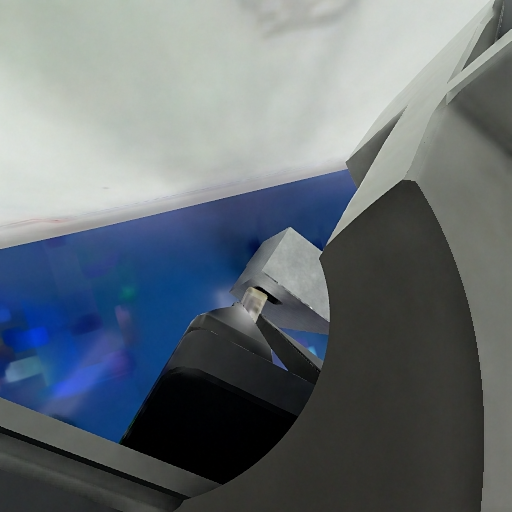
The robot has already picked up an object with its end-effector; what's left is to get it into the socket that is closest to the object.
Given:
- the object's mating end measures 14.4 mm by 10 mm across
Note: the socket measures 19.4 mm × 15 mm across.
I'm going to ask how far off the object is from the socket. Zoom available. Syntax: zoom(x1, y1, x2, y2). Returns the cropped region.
zoom(210, 240, 310, 340)
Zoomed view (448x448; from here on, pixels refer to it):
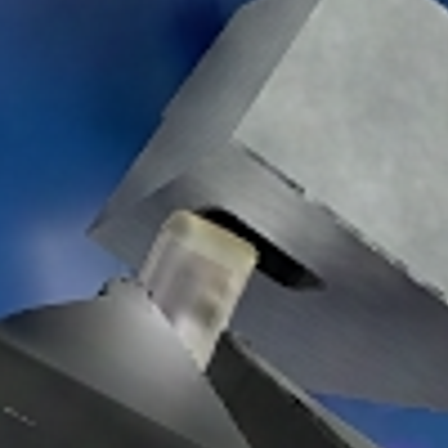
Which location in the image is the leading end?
(214, 229)
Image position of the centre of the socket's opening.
(255, 250)
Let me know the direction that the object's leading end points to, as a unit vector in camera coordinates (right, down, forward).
[0.42, -0.81, 0.42]
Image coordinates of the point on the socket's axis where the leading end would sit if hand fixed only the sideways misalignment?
(251, 256)
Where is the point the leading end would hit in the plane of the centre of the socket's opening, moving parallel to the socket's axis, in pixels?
(218, 224)
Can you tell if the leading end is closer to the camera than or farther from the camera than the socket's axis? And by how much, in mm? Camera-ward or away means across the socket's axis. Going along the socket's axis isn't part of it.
Hard to tell from this view: somewhere between 3.0 mm closer and 7.0 mm farther. A closer look or another angle would help.
